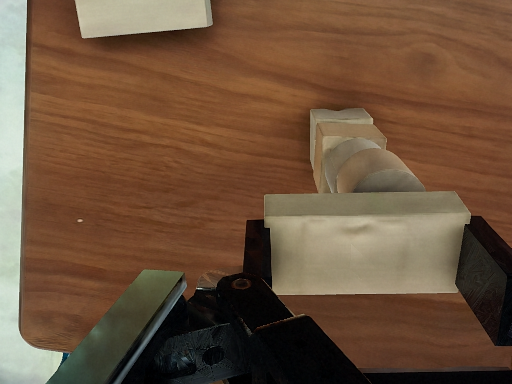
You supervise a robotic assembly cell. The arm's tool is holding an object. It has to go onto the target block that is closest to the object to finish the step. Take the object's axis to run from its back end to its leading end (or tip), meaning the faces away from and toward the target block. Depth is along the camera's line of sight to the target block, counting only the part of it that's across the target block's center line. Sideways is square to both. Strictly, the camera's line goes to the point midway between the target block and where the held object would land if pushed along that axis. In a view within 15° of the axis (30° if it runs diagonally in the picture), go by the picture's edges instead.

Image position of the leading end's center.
[356, 231]
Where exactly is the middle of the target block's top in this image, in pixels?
[388, 208]
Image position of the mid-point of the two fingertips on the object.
[358, 239]
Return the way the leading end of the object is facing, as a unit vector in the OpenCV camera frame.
[0.02, -0.44, 0.90]
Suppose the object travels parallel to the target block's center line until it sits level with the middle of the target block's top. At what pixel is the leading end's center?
[350, 215]
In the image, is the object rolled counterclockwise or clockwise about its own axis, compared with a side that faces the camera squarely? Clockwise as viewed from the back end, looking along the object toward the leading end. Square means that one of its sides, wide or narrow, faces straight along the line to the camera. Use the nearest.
clockwise
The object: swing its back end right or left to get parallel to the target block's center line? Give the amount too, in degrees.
4 degrees right
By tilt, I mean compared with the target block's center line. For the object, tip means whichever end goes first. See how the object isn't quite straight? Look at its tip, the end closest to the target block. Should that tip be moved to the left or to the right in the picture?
Left
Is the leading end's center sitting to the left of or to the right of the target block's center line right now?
left
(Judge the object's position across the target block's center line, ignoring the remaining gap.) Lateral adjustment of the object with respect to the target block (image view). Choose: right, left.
Right
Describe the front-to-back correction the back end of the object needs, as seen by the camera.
Leaning toward the camera
